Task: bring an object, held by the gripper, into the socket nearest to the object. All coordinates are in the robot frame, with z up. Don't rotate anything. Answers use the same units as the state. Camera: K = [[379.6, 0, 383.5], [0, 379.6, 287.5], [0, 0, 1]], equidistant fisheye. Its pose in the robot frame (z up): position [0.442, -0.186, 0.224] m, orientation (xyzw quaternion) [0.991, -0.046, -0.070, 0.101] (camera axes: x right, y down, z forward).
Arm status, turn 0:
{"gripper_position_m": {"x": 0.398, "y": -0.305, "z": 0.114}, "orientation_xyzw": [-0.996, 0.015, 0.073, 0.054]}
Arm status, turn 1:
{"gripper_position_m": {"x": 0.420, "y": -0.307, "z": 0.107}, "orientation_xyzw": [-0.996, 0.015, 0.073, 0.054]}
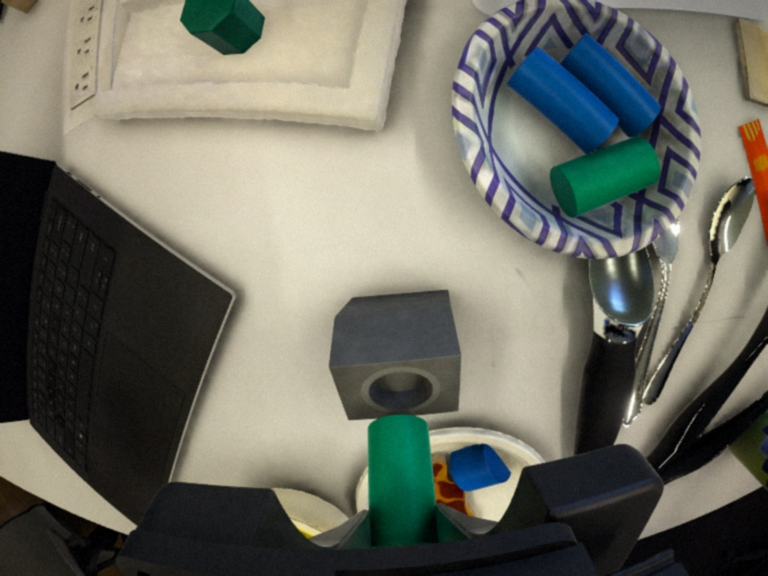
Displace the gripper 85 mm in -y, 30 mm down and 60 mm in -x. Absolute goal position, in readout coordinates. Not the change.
{"x": 0.360, "y": -0.392, "z": 0.077}
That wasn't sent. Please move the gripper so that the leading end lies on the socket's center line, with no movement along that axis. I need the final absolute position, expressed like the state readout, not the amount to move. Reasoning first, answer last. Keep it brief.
Now at {"x": 0.420, "y": -0.307, "z": 0.107}
Move by {"x": 0.003, "y": 0.010, "z": 0.005}
x: 0.420 + 0.003 = 0.423
y: -0.307 + 0.010 = -0.297
z: 0.107 + 0.005 = 0.112
Final answer: {"x": 0.423, "y": -0.297, "z": 0.112}
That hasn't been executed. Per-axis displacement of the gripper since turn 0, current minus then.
{"x": 0.022, "y": -0.002, "z": -0.007}
